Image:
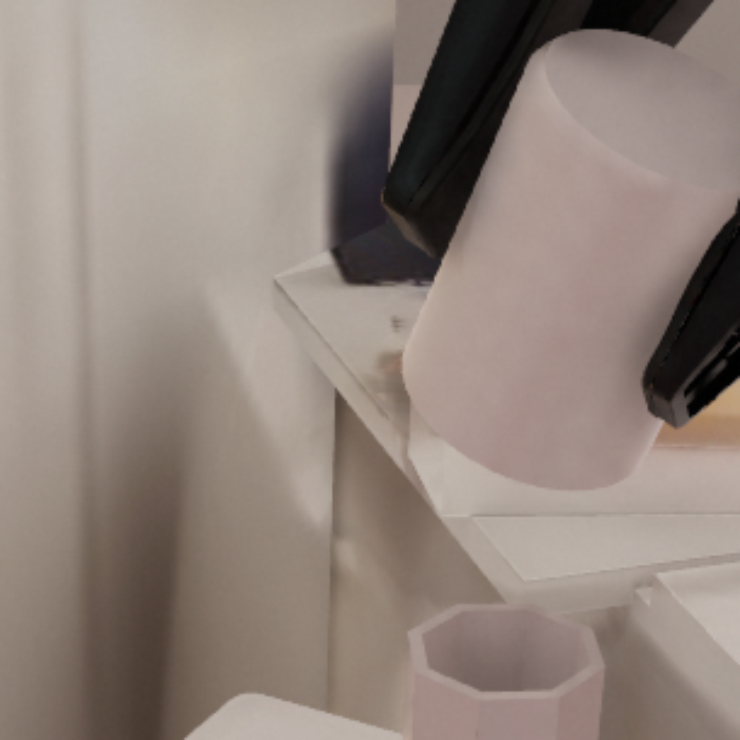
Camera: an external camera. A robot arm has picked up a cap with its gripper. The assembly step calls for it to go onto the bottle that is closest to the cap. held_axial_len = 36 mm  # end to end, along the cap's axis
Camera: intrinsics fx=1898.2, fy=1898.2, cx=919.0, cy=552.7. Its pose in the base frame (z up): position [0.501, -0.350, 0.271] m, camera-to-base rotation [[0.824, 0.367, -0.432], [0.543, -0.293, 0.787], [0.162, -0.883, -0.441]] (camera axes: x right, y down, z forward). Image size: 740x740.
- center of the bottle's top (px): [506, 649]
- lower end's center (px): [529, 398]
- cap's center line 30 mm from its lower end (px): [641, 161]
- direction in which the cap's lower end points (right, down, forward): [-0.46, 0.67, 0.58]
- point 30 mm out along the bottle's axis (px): [527, 385]
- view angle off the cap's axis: 52.9°
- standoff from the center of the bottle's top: 26.5 mm
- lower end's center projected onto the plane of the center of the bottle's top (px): [511, 626]
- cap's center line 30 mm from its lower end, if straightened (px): [552, 104]

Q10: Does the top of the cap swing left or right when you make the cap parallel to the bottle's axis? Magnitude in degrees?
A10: left, 16.1°

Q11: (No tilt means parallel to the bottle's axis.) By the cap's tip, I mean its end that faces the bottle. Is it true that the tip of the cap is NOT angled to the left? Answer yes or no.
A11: no

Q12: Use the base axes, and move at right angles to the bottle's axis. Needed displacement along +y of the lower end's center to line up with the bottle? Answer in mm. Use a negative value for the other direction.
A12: -3.8

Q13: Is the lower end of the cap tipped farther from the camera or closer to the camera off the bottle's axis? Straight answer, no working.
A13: farther

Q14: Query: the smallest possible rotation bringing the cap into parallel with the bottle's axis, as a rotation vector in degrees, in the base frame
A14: [0, -22, 0]

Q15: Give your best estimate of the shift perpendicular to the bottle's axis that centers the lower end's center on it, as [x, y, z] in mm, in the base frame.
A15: [3.1, -3.8, 0.0]

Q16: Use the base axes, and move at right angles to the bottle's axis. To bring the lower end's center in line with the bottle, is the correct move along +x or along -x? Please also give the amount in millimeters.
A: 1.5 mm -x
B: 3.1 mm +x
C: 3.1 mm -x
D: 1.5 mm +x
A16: B

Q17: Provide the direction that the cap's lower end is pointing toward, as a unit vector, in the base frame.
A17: [-0.38, 0.01, -0.92]

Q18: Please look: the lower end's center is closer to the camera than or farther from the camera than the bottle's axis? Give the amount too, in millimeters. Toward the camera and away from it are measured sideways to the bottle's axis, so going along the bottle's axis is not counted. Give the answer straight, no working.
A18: farther, 4.9 mm

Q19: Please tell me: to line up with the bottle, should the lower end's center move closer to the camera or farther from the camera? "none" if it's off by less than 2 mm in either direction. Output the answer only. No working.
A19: closer
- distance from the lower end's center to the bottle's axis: 4.9 mm
